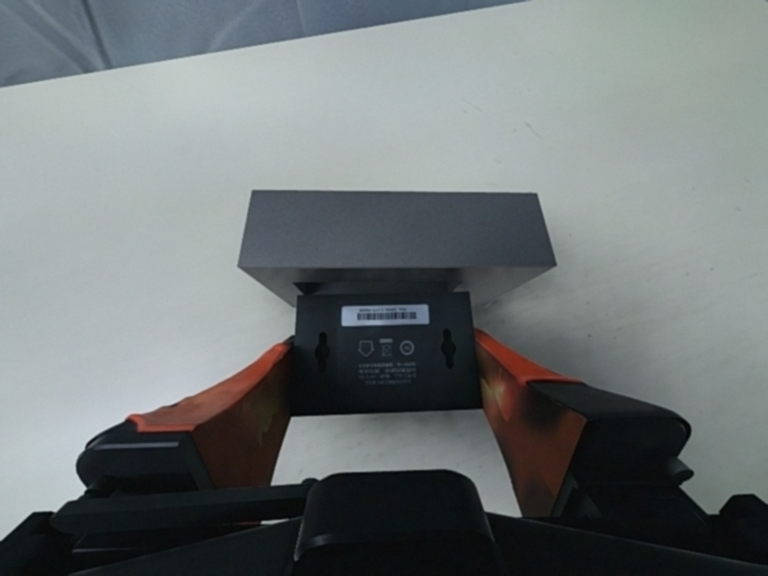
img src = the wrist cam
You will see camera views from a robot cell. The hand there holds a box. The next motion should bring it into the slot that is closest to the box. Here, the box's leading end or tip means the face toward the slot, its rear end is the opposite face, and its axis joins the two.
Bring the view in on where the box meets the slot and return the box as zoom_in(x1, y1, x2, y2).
zoom_in(250, 230, 540, 520)
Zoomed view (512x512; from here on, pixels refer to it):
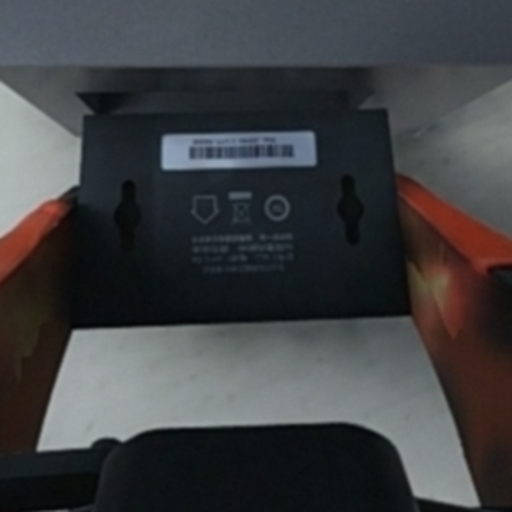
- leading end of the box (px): (236, 120)
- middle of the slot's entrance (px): (226, 105)
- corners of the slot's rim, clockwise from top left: (73, 92), (376, 90), (350, 115), (98, 117)
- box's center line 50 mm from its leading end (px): (241, 303)
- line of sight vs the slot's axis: 72°
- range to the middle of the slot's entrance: 12.5 cm
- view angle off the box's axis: 78°
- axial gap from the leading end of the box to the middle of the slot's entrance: 5 mm
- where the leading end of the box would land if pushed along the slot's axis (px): (235, 104)

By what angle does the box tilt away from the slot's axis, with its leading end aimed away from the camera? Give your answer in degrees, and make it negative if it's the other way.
-4

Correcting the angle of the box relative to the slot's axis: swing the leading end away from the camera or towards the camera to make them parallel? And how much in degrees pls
away, 4°

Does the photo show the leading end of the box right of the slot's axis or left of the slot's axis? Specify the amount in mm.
right, 3 mm

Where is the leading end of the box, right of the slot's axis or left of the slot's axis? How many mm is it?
right, 3 mm
